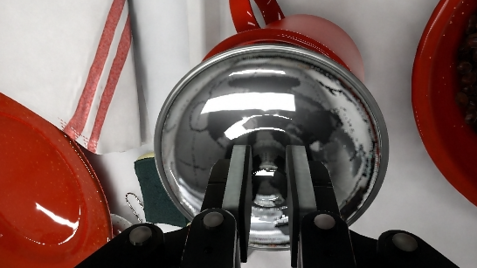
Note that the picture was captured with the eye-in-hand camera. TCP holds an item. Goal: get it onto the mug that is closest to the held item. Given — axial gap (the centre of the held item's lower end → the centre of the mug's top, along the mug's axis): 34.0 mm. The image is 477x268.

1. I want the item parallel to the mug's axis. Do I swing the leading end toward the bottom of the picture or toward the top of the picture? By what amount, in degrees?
0 degrees
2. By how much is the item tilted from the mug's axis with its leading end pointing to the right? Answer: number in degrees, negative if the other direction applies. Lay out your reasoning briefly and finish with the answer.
Leading end at (268, 154)
20 mm back along its center line: (267, 183)
If it were straight, that would be at (252, 180)
The difference has a component of 14.9 px to the right
At about 2.68 px/mm, that's 14.9 / 2.68 = 5.6 mm
Its back end leans asin(5.6 / 20) = 16° that way, so its leading end points to the left
Answer: -16
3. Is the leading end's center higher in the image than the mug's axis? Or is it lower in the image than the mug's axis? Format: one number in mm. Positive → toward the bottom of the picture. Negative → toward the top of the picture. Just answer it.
0.0
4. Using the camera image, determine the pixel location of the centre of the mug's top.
(269, 118)
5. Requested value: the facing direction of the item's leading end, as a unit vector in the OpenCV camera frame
[0.08, -0.33, 0.94]
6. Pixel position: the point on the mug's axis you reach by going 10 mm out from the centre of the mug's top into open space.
(264, 127)
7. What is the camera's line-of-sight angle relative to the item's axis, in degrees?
30 degrees
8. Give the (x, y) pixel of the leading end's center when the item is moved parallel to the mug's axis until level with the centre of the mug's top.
(287, 121)
